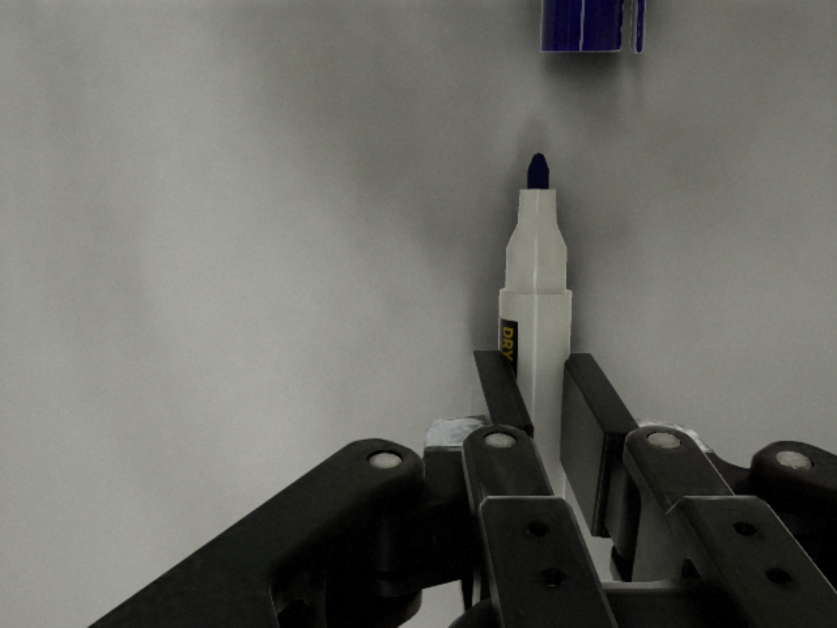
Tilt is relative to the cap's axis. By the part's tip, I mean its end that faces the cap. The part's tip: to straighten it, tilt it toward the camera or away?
Toward, by 10°.

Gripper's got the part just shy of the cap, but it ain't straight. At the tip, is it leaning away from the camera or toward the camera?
Away

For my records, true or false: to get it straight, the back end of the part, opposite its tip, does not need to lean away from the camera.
False

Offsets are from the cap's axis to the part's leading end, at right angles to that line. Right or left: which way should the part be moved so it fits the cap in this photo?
right

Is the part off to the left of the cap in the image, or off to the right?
It's off to the left.

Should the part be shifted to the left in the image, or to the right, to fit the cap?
It should be shifted to the right.
